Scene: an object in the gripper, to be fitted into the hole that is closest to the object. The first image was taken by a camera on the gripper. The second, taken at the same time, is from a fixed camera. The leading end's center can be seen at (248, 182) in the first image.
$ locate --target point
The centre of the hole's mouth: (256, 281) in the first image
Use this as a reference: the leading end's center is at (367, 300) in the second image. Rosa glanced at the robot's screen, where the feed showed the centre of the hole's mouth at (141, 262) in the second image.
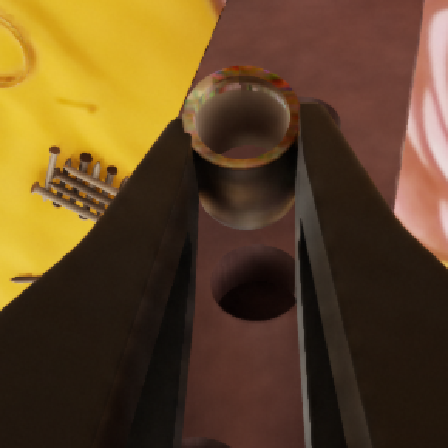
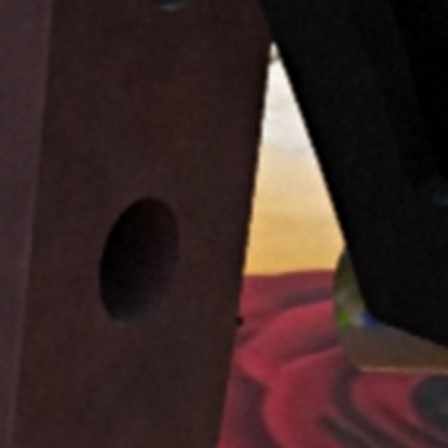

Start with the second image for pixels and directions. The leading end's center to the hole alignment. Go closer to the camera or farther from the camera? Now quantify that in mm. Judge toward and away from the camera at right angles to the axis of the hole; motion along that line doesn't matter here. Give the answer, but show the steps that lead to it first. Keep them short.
The second image: leading end at (367, 300), hole at (141, 262)
The first image: leading end at (248, 182), hole at (256, 281)
Let g be the gap along the axis, d the offset away from the second image's camera, and s the offset downward in the second image
s ≈ -2.6 mm
In the second image it looks 24.3 mm out along the axis: 0.82 g + 0.57 d + 0.01 s = 24.3
In the first image it looks -0.6 mm across the axis (right is positive): -0.88 d + 0.48 s = -0.6
Solving: g = 30.2 mm, d = -0.7 mm
Answer: 0.7 mm farther
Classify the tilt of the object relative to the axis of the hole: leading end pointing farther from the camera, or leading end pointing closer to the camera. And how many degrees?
7 degrees farther
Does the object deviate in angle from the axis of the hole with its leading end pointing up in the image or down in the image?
Down
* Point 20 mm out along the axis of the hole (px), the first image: (253, 211)
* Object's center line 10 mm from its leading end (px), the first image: (245, 151)
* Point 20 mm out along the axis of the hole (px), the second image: (283, 301)
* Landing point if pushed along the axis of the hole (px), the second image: (142, 240)
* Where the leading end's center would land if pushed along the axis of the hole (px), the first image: (253, 294)
